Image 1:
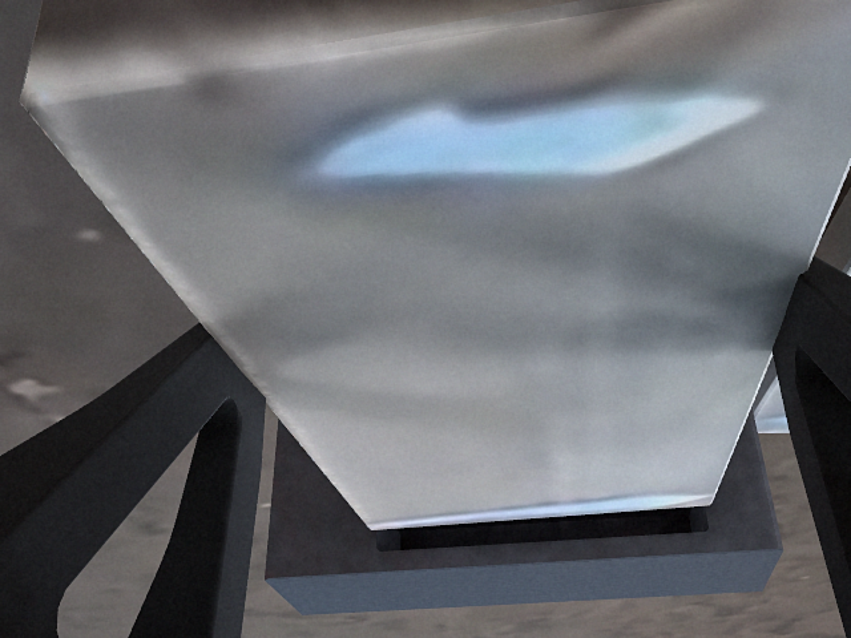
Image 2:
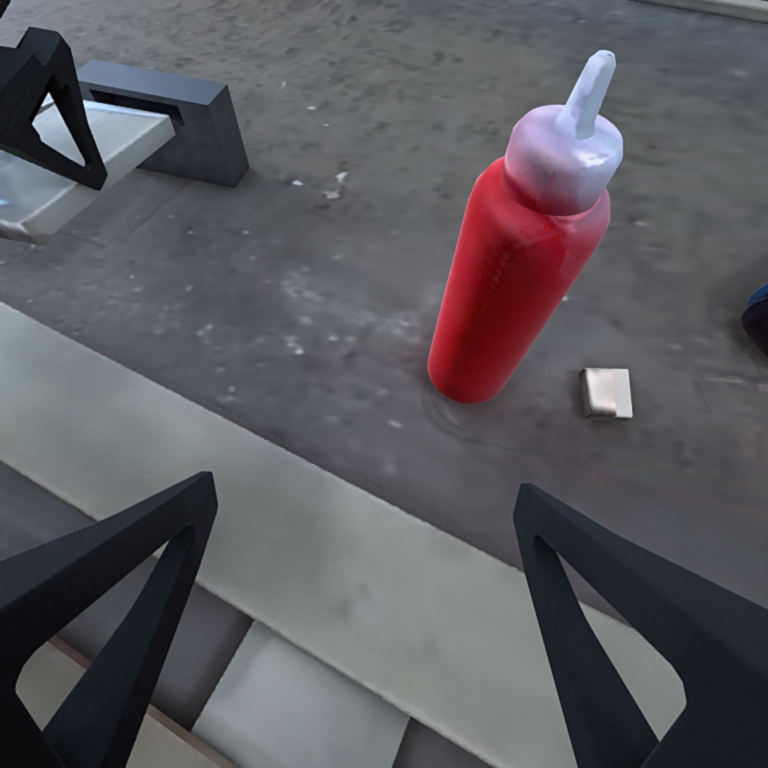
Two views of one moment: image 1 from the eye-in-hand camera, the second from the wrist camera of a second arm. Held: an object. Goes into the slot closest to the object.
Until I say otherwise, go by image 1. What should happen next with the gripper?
Tilt the object's back end 5° away from the camera, pivoting on its leading end. Shift the object 0.5 mm toward the camera. Then push it straight in.
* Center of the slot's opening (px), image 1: x=536, y=510
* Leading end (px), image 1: x=532, y=488
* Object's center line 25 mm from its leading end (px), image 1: x=524, y=454
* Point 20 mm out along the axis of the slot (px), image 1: x=531, y=479
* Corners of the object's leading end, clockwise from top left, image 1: x=368, y=471, x=698, y=445, x=709, y=507, x=368, y=531
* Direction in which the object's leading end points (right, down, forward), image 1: [0.17, 0.45, 0.88]
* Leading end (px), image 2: x=129, y=116
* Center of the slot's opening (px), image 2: x=137, y=107
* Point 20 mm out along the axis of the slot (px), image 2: x=123, y=120
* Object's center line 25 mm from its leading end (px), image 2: x=109, y=130
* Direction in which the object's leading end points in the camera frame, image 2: [0.24, -0.80, 0.55]
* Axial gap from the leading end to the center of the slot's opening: 13.2 mm
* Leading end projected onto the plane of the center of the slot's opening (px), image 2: x=137, y=108
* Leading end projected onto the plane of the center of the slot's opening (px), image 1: x=535, y=508
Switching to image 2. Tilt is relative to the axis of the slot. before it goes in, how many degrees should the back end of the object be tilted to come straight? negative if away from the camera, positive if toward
-3°
